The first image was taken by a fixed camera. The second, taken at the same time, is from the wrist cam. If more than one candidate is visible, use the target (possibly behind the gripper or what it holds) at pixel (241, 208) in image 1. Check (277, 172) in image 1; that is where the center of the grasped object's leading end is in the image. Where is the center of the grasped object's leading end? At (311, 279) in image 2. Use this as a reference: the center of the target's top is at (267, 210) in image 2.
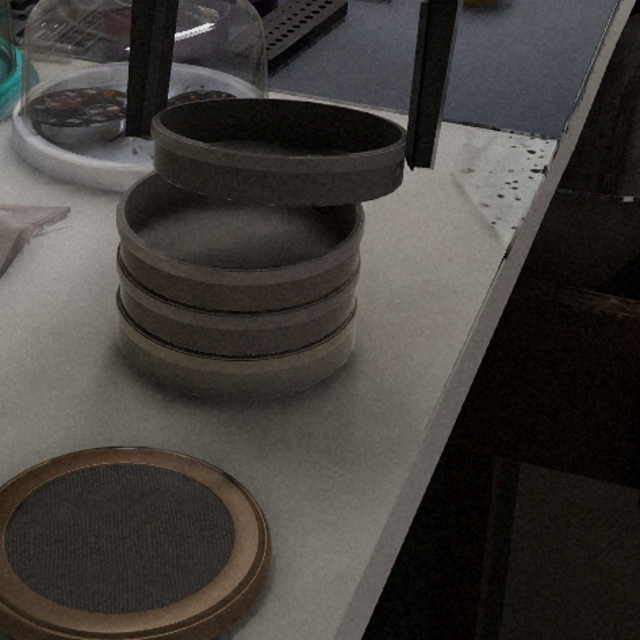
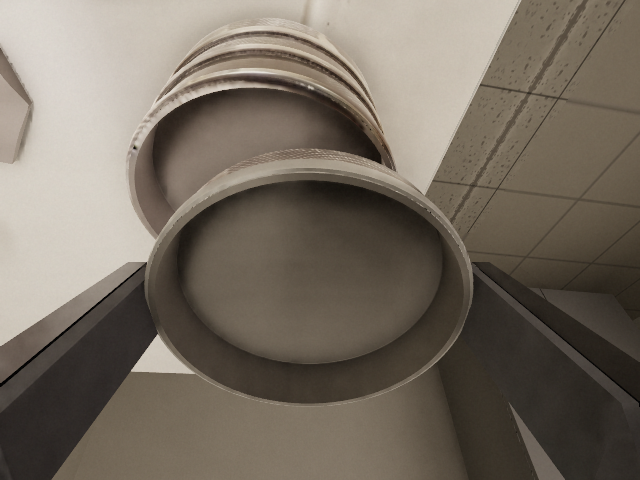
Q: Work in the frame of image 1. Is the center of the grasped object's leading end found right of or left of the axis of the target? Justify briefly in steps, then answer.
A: Leading end at (277, 172), target at (241, 208)
Gap along the axis ≈ 16.5 mm
Pushed straight on, it lands at (275, 227)
Its miss has a component of 35.3 px right
Scale that way ≈ 3.66 px/mm
Offset = 35.3 / 3.66 = 9.6 mm
Answer: Right
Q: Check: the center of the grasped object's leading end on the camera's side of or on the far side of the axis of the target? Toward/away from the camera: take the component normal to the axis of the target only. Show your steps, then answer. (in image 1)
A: Image 1: leading end at (277, 172), target at (241, 208)
Image 2: leading end at (311, 279), target at (267, 210)
Let g be the gap along the axis, d the offset away from image 1's camera, and s the offset to the right in image 1
s ≈ 9.7 mm
In image 1 it looks 9.9 mm out along the axis: 0.88 g + 0.47 d - 0.01 s = 9.9
In image 2 it looks 15.3 mm out along the axis: 0.67 g - 0.7 d - 0.26 s = 15.3
Solving: g = 16.5 mm, d = -9.7 mm
Answer: Camera's side
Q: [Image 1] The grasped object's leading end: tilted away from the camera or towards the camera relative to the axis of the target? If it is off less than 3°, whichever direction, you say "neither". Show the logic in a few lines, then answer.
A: If it were straight, the grasped object would be seen about 63° from end-on
It's seen about 76° from end-on
Its tail end leans 76 - 63 = 13° away from the camera, so its leading end points towards the camera
Answer: Towards
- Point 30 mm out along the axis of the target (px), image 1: (243, 110)
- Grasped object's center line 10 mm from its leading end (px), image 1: (280, 136)
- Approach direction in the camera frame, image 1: [-0.03, 0.91, 0.42]
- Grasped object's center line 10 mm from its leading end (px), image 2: (311, 308)
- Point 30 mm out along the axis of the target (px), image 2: (256, 310)
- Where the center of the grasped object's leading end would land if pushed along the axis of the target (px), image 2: (310, 231)
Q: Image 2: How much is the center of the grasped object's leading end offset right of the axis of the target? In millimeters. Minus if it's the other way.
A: 11.8
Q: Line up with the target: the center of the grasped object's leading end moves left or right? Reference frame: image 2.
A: Left
